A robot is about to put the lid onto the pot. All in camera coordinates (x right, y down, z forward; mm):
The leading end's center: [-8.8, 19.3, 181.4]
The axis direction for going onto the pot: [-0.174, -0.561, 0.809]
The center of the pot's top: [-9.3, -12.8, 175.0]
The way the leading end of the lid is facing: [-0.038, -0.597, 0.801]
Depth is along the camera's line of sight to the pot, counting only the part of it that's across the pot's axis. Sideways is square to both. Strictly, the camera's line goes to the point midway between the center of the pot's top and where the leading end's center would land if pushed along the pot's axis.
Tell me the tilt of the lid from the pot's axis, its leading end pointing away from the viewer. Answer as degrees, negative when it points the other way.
-1

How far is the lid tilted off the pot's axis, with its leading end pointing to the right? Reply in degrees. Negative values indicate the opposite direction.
8

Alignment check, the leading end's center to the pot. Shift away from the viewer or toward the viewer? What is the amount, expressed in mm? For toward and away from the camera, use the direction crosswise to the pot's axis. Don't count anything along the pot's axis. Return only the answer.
29.4 mm toward

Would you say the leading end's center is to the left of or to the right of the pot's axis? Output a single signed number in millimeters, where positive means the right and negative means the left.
-6.4
